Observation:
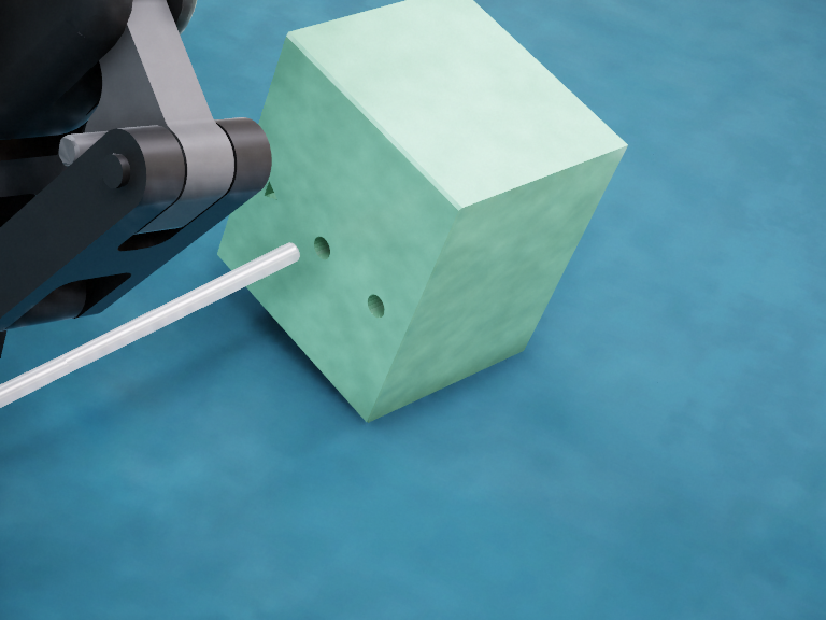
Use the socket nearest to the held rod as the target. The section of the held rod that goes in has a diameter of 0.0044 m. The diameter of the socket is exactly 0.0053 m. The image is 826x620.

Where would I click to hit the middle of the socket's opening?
(322, 248)

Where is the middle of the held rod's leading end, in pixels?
(294, 250)

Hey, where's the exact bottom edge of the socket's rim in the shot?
(326, 259)

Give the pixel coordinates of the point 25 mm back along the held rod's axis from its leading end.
(201, 296)

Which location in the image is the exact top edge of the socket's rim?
(317, 236)

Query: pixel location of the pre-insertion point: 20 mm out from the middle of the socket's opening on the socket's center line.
(251, 274)

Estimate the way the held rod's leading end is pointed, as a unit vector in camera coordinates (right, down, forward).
[0.74, -0.40, 0.54]

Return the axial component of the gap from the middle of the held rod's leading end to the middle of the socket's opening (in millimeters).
7 mm

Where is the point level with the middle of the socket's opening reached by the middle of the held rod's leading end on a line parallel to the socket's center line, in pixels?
(318, 242)

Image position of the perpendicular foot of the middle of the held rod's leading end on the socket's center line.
(298, 256)

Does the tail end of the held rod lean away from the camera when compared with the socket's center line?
yes
